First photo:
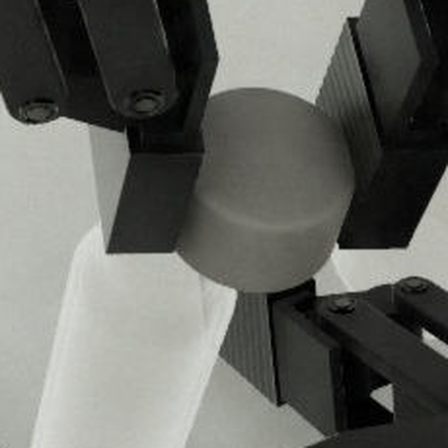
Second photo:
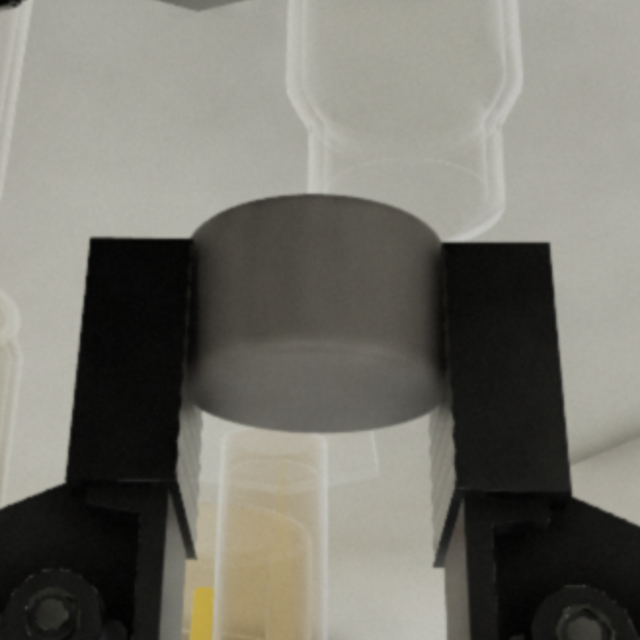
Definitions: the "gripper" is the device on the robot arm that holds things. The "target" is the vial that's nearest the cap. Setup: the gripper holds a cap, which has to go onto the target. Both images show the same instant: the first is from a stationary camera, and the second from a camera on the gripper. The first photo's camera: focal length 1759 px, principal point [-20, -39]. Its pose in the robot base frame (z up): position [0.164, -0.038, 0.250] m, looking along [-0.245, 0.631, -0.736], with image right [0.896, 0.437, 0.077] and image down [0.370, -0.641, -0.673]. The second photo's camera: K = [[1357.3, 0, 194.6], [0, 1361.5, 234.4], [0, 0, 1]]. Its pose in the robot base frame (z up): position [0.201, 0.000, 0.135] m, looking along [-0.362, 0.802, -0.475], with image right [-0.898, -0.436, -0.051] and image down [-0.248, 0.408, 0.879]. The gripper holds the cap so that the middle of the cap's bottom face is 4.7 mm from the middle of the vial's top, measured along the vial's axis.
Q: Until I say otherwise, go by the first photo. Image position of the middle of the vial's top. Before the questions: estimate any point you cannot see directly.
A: [171, 218]
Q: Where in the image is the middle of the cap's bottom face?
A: [247, 221]
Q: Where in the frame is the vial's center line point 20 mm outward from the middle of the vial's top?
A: [199, 114]
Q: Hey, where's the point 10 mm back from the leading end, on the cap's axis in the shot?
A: [264, 166]
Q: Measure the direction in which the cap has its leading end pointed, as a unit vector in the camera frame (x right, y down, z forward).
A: [-0.08, 0.71, 0.70]
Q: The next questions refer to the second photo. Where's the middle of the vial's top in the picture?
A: [406, 220]
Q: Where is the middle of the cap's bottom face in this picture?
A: [314, 249]
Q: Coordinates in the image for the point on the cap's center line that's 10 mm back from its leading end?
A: [312, 368]
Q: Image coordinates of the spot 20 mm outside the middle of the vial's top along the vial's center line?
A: [412, 452]
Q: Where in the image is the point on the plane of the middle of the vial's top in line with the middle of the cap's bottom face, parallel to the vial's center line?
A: [314, 198]
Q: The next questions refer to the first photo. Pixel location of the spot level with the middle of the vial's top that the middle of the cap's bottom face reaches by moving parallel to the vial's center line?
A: [239, 243]
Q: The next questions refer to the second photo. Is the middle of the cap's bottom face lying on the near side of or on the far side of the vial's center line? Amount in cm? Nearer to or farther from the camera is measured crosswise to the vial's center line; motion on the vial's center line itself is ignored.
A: 0.4 cm to the near side
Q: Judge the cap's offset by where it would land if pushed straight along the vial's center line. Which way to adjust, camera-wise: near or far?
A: Far.
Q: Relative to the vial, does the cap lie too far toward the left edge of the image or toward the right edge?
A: It lies too far toward the left edge.
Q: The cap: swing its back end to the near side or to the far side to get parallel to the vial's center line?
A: near side
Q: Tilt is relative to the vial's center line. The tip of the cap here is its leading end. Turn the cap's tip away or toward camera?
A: away
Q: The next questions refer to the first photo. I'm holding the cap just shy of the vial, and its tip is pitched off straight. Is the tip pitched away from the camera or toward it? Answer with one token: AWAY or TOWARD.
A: TOWARD
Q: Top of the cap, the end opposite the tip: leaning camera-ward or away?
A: Away
